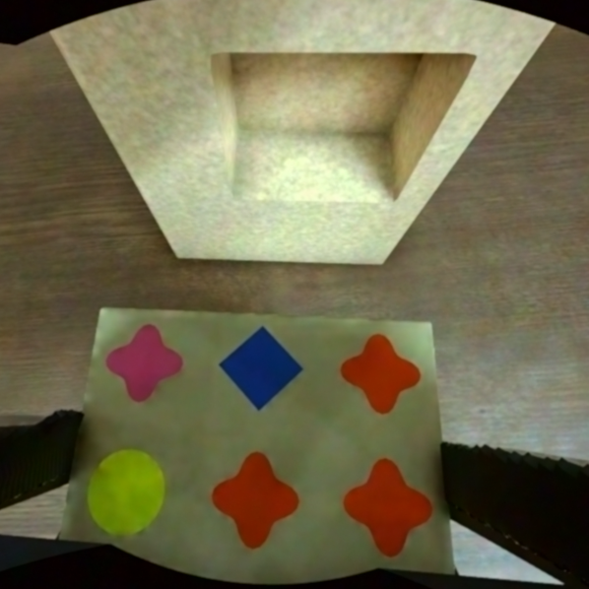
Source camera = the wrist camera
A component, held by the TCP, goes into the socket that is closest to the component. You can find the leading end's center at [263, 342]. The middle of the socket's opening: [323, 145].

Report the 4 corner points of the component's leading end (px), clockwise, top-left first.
[100, 301], [434, 317], [354, 365], [172, 356]

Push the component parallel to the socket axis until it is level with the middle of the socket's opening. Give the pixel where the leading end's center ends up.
[272, 141]

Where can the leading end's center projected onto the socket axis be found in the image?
[324, 346]

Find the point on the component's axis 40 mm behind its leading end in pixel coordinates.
[254, 537]

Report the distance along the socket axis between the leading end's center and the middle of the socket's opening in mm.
57 mm

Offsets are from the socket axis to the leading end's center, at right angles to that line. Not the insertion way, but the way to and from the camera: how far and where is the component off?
2 mm too close to the camera

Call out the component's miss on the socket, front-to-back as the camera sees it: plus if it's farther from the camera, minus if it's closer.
-2 mm

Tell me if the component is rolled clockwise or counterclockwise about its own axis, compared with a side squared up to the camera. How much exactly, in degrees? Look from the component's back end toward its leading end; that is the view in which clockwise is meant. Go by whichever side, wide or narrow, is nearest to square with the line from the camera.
0 degrees

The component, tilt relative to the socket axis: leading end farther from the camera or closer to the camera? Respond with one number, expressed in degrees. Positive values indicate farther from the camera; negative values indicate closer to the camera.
0
